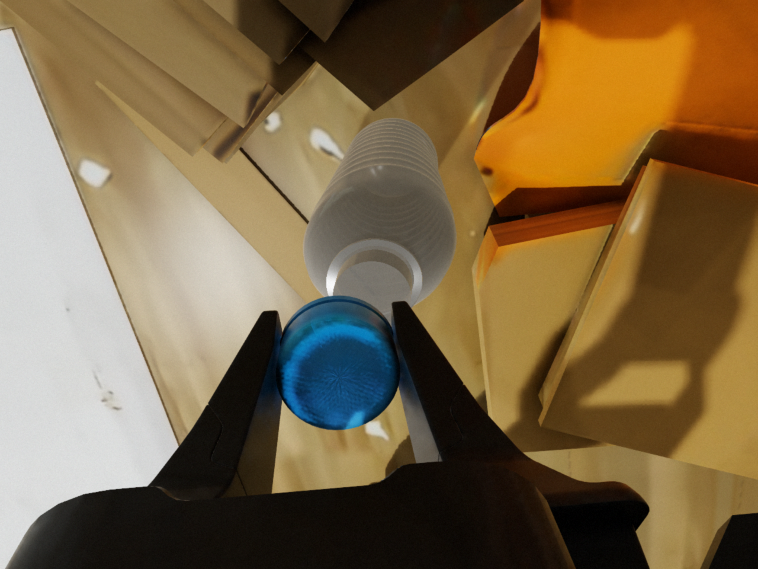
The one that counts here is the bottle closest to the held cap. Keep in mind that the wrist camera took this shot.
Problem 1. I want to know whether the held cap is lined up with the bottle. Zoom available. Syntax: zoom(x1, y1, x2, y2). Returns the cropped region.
zoom(250, 220, 480, 450)
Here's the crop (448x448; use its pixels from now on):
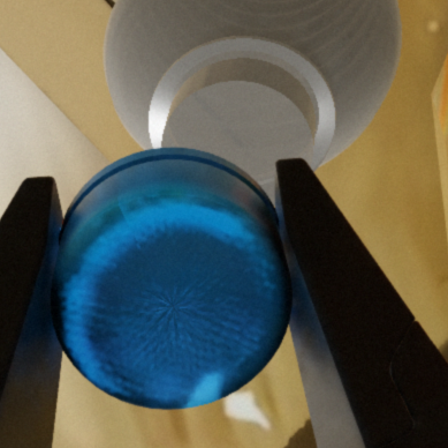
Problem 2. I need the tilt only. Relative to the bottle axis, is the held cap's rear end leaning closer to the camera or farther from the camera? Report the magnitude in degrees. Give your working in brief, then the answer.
Leading end at (172, 255)
10 mm back along its center line: (173, 286)
If it were straight, that would be at (166, 296)
The difference has a component of 10.2 px closer to the camera
At about 6.31 px/mm, that's 10.2 / 6.31 = 1.6 mm
Its rear end leans asin(1.6 / 10) = 9° that way, so its leading end points farther from the camera
Answer: closer, 9 degrees
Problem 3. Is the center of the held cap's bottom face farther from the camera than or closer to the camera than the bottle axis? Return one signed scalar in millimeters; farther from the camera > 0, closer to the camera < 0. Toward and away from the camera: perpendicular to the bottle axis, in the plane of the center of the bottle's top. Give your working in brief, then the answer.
Leading end at (172, 255), bottle at (237, 150)
Gap along the axis ≈ 38.9 mm
Pushed straight on, it lands at (187, 132)
Its miss has a component of 13.5 px closer to the camera
Scale that way ≈ 5.21 px/mm
Offset = 13.5 / 5.21 = 2.6 mm
Answer: -2.6
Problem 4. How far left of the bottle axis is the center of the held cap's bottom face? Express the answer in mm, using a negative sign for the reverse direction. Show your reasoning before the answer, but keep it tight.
Leading end at (172, 255), bottle at (237, 150)
Gap along the axis ≈ 38.9 mm
Pushed straight on, it lands at (187, 132)
Its miss has a component of 50.9 px left
Scale that way ≈ 5.84 px/mm
Offset = 50.9 / 5.84 = 8.7 mm
Answer: 8.7
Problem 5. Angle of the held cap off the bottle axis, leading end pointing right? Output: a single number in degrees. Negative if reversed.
-4
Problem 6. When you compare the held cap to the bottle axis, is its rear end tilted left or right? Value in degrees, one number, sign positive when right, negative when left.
4
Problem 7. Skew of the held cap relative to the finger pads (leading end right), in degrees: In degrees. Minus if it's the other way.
-1
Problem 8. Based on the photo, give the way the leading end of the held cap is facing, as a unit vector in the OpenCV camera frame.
[-0.08, -0.29, 0.95]
